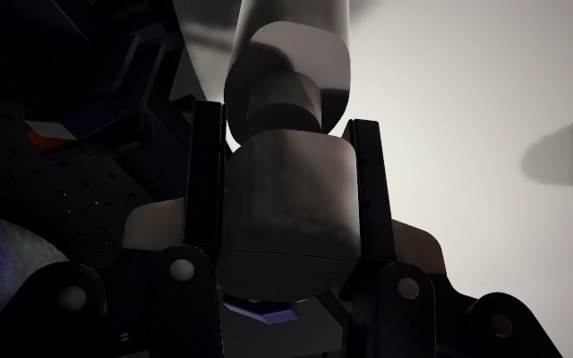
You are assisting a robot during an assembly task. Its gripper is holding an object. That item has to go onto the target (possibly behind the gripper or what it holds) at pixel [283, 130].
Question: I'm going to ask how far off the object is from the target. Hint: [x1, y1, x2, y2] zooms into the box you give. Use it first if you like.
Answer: [140, 60, 420, 340]
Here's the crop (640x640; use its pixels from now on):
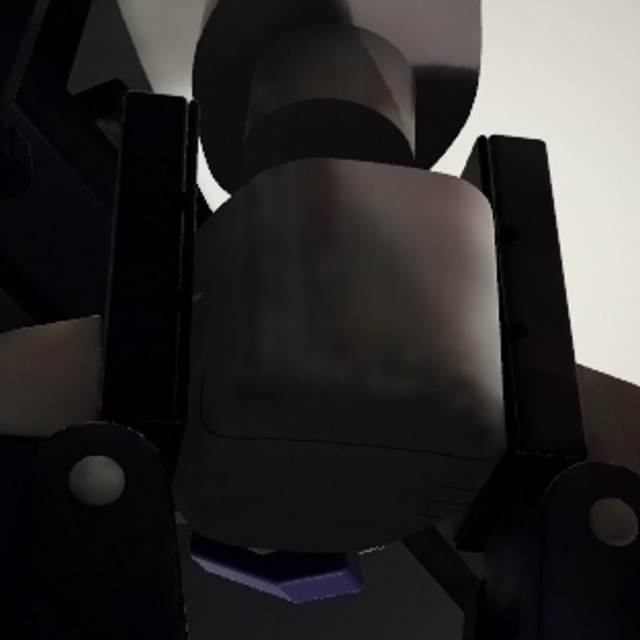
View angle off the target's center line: 46 deg
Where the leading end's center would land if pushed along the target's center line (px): [337, 179]

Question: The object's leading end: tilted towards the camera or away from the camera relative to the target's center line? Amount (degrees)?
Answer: Towards, 10 deg

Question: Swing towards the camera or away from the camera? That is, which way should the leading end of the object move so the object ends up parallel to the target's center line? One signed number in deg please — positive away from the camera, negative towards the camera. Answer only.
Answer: 10

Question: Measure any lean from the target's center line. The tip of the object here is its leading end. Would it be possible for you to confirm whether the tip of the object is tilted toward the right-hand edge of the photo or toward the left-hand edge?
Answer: It is tilted toward the left-hand edge.
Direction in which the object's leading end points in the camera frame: [0.00, -0.88, 0.48]
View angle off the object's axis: 62 deg
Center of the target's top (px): [328, 161]
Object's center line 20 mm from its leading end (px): [329, 472]
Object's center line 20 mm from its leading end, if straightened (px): [318, 454]
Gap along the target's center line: 14 mm

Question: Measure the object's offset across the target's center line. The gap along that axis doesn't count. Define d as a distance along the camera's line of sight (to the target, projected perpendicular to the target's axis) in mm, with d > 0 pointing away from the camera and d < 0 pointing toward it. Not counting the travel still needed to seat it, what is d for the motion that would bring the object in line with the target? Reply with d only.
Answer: -3

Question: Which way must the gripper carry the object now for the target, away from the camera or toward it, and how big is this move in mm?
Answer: Toward the camera, 3 mm.
